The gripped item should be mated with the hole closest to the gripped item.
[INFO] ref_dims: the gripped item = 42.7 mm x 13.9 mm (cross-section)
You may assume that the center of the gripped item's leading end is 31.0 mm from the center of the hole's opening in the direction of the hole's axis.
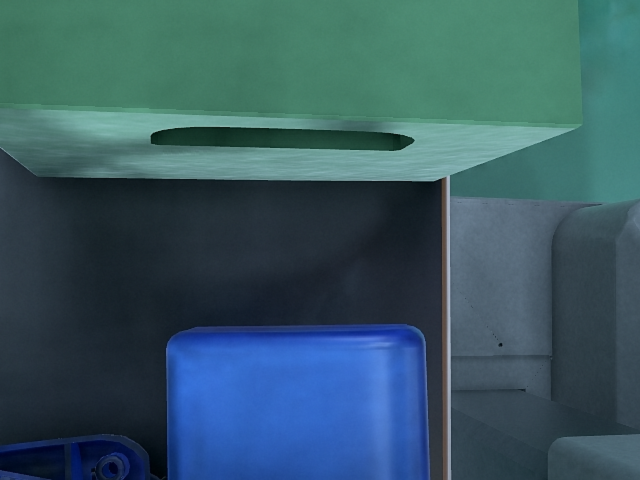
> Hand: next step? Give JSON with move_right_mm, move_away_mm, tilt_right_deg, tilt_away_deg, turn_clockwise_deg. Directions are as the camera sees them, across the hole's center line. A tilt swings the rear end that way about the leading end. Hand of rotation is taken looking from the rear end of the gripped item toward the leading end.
{"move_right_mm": -0.1, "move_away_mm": 0.1, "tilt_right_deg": 0, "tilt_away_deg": 0, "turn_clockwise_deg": 22}
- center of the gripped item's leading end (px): [291, 328]
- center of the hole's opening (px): [287, 139]
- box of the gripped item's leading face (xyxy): [171, 323, 420, 331]
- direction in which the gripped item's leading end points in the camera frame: [-0.03, -1.00, 0.06]
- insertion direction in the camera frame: [-0.02, -1.00, 0.05]
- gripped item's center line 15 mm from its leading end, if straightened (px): [292, 421]
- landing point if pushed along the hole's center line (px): [288, 139]
